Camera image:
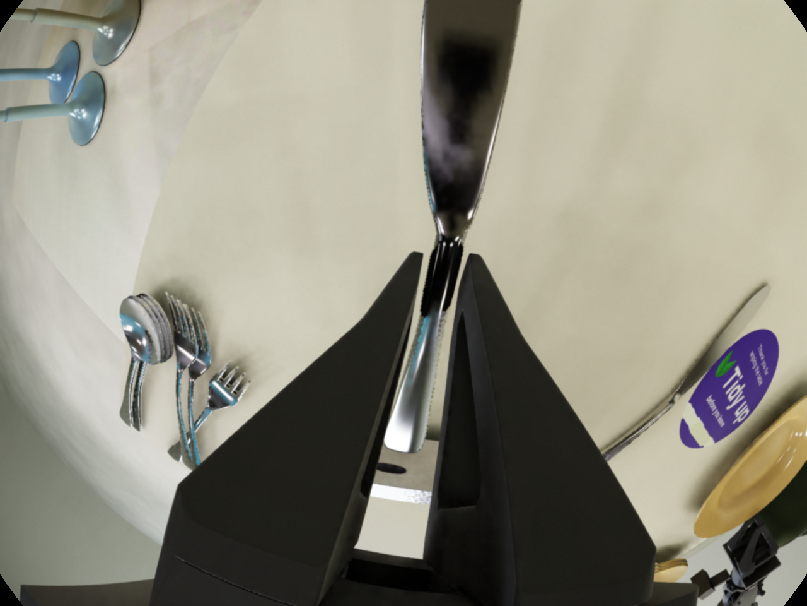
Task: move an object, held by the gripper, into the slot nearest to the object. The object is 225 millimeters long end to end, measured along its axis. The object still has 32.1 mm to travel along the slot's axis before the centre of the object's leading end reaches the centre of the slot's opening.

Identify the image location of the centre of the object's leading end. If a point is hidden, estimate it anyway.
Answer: (400, 451)
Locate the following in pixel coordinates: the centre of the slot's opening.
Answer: (389, 468)
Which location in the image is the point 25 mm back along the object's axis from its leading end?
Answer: (407, 425)
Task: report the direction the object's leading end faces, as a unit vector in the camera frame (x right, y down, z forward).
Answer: [-0.11, 0.78, 0.62]
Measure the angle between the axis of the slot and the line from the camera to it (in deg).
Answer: 22.7
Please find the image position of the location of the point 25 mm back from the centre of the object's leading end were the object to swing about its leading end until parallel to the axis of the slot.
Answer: (407, 426)
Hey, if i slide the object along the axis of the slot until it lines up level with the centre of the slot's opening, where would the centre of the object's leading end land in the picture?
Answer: (395, 474)
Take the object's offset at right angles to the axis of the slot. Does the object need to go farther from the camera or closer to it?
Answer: Farther from the camera, by 3 mm.
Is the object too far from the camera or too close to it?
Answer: Too close to the camera, by 3 mm.
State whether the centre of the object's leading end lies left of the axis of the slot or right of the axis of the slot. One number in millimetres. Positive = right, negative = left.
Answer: 4
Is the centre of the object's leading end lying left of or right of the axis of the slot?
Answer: right
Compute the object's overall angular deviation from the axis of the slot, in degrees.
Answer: 0.6
